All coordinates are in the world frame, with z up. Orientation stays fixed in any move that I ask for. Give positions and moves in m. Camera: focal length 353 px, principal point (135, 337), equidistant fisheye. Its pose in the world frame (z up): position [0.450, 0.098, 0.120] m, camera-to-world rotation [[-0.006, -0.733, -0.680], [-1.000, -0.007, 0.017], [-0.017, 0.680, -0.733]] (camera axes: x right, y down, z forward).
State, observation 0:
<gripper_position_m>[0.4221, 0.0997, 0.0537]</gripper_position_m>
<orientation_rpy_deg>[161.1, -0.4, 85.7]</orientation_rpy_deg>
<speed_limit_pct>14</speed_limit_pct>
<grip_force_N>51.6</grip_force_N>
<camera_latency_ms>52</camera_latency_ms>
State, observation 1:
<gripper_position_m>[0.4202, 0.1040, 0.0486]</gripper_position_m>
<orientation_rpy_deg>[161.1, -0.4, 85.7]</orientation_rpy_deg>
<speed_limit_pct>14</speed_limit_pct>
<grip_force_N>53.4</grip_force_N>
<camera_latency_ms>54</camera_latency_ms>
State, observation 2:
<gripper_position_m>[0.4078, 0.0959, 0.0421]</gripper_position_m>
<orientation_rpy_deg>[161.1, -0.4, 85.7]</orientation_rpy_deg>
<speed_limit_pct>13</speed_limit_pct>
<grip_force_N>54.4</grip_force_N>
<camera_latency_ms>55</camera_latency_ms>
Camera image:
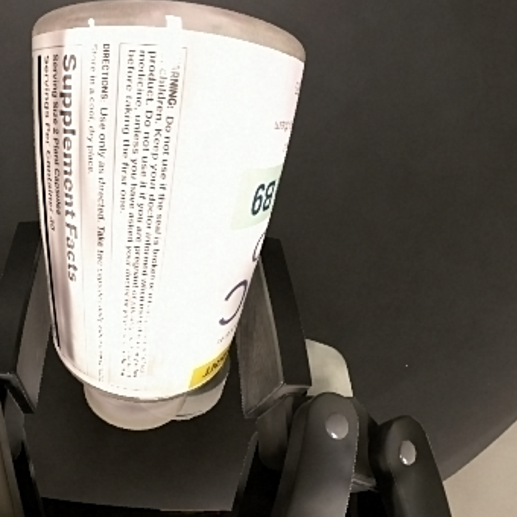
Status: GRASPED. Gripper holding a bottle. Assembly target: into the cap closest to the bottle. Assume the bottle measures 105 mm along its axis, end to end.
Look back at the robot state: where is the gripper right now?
[0.4078, 0.0959, 0.0421]

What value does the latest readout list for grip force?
54.4 N

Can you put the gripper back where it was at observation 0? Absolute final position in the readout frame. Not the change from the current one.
[0.4221, 0.0997, 0.0537]

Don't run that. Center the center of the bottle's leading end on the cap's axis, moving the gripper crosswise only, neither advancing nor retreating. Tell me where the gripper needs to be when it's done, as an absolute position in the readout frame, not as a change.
[0.4078, 0.0796, 0.0237]
